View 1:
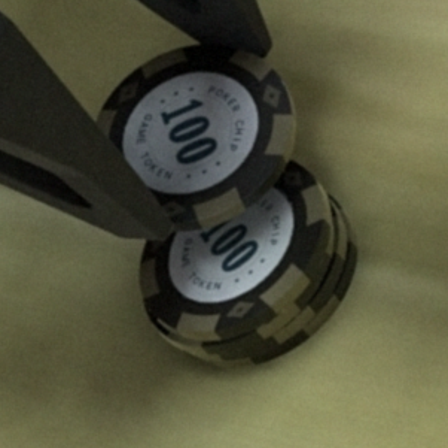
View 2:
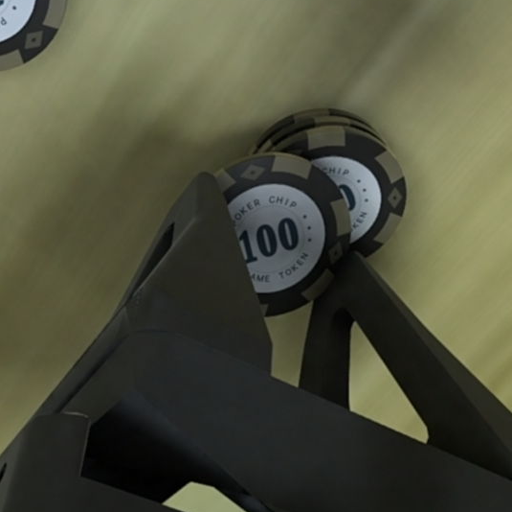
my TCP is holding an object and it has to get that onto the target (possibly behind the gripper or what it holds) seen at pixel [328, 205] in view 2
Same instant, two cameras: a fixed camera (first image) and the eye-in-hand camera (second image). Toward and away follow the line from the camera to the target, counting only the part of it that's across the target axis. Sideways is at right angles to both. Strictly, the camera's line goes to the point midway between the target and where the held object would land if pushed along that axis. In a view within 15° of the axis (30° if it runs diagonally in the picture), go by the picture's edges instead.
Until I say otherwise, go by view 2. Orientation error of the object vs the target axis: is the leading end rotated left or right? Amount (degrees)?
Left, 10°
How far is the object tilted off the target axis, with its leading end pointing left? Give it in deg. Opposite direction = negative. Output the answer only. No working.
10
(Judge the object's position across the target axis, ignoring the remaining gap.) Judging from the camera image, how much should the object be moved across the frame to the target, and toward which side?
16.4 mm toward the right
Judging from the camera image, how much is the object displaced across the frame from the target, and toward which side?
16.4 mm toward the left
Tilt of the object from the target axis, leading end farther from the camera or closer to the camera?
Farther
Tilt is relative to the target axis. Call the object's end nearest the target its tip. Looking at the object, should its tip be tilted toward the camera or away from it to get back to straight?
toward
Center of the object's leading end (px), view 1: [195, 141]
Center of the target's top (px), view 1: [230, 241]
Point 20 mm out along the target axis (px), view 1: [178, 183]
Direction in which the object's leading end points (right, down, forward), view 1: [0.30, 0.50, 0.81]
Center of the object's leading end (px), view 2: [266, 235]
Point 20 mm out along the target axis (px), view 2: [343, 249]
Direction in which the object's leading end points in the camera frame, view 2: [-0.22, -0.36, 0.91]
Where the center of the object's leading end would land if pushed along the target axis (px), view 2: [261, 210]
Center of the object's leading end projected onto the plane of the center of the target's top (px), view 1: [224, 175]
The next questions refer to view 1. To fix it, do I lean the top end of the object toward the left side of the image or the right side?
Left side
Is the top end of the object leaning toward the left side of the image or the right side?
Right side
